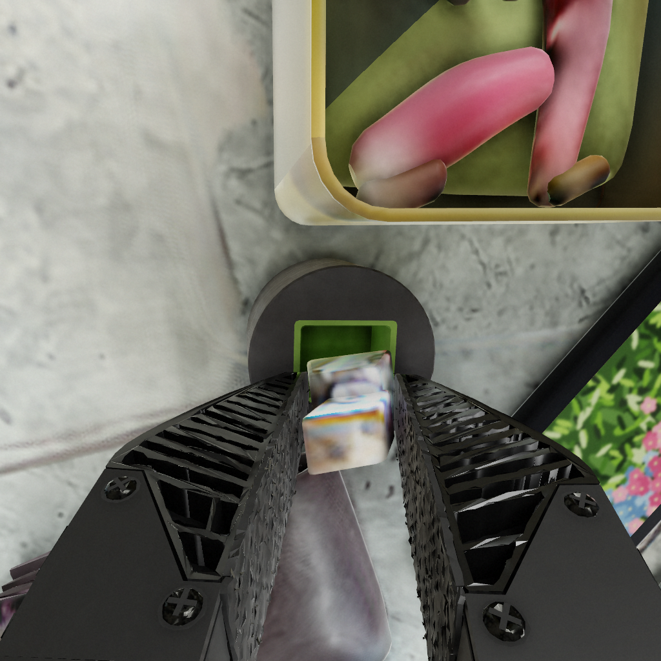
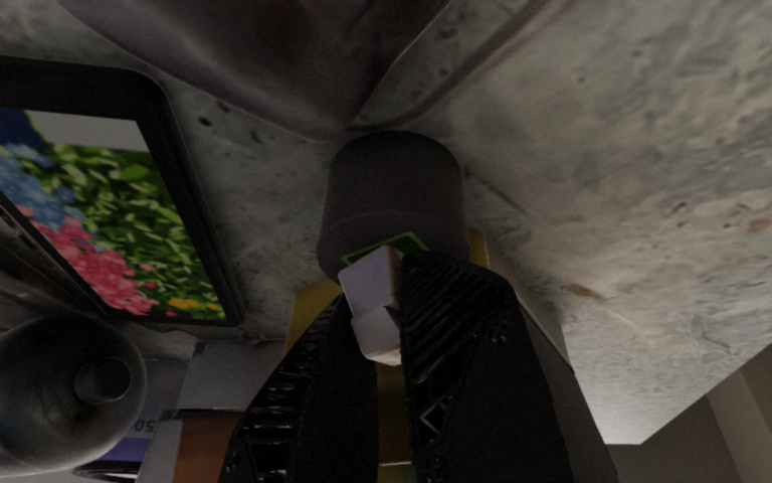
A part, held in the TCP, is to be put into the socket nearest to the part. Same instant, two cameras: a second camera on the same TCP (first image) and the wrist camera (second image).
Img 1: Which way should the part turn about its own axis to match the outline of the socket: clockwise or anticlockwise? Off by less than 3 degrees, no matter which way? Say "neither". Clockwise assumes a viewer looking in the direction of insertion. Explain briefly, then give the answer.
Across its leading end, its midline runs from [310, 392] to [392, 381]
Matched to the socket, that would run from [310, 386] to [392, 387]
So it's rolled about 8° anticlockwise
Answer: Clockwise
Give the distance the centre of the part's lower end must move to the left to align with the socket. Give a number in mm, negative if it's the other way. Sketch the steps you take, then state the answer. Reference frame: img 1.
Leading end at [352, 386], socket at [345, 361]
Gap along the axis ≈ 4.8 mm
Pushed straight in, it lands at [348, 381]
Its miss has a component of 3.1 px to the right
Scale that way ≈ 3.55 px/mm
Offset = 3.1 / 3.55 = 0.9 mm
Answer: 0.9
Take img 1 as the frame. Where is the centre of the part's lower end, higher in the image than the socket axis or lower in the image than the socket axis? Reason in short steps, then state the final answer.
Leading end at [352, 386], socket at [345, 361]
Gap along the axis ≈ 4.8 mm
Pushed straight in, it lands at [348, 381]
Its miss has a component of 20.1 px toward the bottom of the picture
Scale that way ≈ 3.49 px/mm
Offset = 20.1 / 3.49 = 5.8 mm
Answer: Lower
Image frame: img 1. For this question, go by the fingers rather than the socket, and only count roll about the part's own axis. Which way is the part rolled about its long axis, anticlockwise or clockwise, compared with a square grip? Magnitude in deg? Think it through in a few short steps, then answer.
Across its leading end, its midline runs from [310, 392] to [392, 381]
Square in the fingers, that would run from [310, 387] to [392, 386]
So it's rolled about 7° anticlockwise
Answer: 7 degrees anticlockwise
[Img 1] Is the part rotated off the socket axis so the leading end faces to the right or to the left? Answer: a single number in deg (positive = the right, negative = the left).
5
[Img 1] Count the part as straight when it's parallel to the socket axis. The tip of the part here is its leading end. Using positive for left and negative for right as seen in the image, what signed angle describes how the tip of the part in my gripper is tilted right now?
-5°
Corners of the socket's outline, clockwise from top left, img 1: [300, 325], [391, 325], [387, 395], [299, 397]
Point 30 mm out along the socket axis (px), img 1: [373, 396]
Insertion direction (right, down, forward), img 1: [-0.18, -0.19, 0.97]
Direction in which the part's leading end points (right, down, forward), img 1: [-0.09, -0.11, 0.99]
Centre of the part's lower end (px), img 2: [379, 266]
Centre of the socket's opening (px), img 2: [392, 261]
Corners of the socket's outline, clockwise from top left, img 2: [345, 258], [408, 234], [438, 264], [379, 284]
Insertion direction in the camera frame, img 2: [0.03, -0.81, 0.59]
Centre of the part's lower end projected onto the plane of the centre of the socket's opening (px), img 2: [380, 254]
